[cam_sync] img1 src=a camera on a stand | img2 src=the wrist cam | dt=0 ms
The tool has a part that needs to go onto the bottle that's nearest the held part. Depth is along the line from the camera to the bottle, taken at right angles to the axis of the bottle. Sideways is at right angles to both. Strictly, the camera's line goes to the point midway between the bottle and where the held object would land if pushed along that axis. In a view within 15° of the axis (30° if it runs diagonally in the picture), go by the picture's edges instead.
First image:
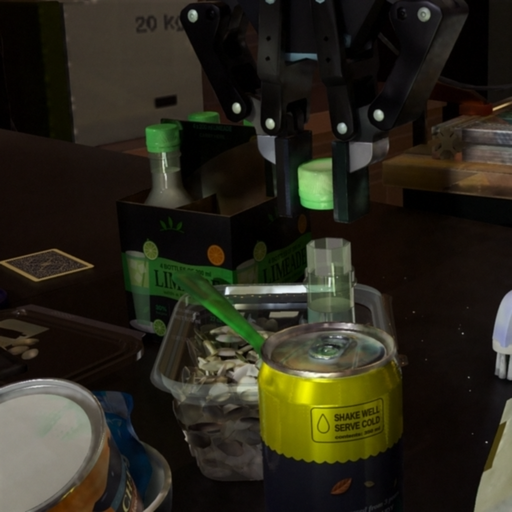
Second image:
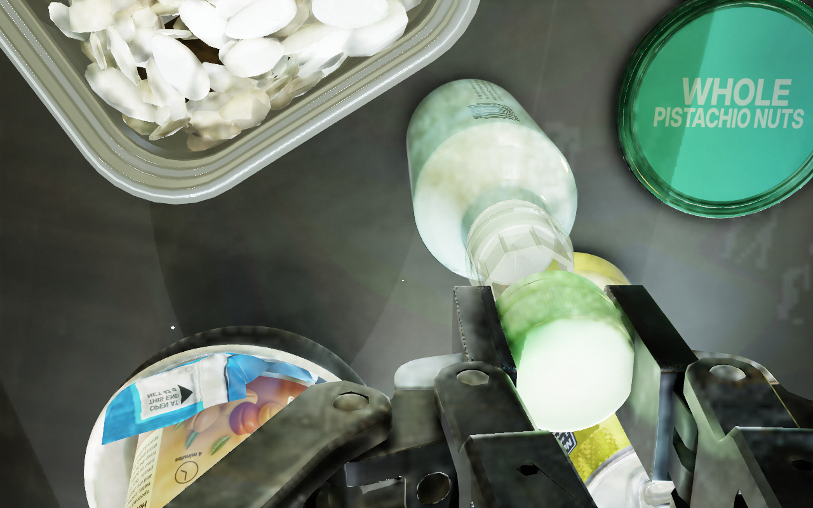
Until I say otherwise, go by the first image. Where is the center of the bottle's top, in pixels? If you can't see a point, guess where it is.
x=328, y=243
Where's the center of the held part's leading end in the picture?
x=327, y=201
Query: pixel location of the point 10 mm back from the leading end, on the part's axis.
x=325, y=180
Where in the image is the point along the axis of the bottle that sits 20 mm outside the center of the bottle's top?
x=326, y=202
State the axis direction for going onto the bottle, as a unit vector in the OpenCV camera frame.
[0.06, 0.95, 0.29]
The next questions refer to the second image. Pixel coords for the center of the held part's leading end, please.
x=549, y=328
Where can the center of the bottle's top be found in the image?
x=532, y=289
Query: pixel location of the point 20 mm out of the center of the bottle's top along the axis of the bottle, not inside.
x=548, y=327
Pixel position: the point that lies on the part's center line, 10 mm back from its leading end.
x=560, y=354
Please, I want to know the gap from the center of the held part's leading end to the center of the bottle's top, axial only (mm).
20.7 mm
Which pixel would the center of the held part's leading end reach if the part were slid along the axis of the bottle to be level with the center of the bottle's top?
x=532, y=288
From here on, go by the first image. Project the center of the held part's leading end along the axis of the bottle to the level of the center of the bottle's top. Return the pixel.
x=328, y=243
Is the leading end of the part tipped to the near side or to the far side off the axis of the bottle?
Far side
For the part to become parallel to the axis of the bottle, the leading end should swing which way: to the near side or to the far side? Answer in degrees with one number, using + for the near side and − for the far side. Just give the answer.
4
